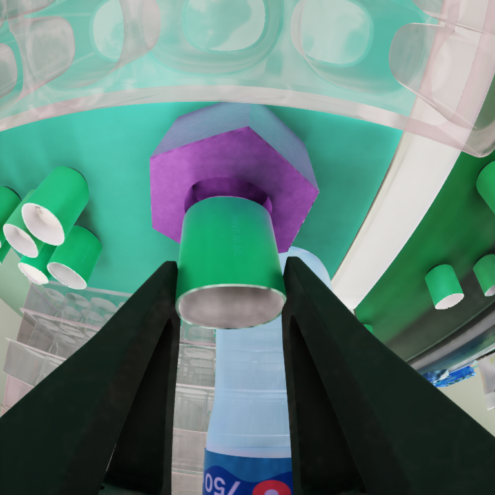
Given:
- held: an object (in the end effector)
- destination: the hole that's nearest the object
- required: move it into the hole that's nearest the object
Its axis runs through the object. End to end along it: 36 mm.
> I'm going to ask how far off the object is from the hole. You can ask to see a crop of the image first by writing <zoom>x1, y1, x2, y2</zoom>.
<zoom>60, 130, 290, 360</zoom>
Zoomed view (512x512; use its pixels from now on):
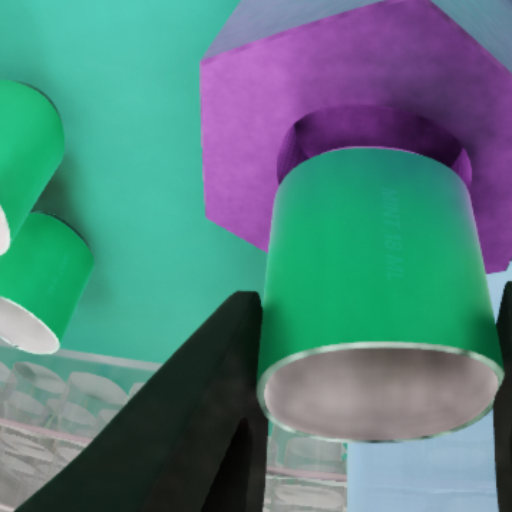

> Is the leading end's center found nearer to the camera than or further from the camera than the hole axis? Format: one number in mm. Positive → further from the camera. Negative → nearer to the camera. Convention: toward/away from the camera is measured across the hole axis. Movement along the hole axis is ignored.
2

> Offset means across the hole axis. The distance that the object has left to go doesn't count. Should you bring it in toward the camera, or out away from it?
In toward the camera

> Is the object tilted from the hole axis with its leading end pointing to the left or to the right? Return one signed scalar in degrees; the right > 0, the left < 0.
-7

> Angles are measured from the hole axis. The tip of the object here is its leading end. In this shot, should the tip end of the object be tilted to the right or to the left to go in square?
It should be tilted to the right.

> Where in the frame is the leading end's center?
[371, 198]

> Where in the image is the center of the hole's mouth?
[372, 180]

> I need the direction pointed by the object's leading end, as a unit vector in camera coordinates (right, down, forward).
[-0.08, -0.77, 0.63]

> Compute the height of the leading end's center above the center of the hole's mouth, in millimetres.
3 mm

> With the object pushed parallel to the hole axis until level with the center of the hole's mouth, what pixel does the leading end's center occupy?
[372, 187]

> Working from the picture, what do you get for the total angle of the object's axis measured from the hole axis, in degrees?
7 degrees
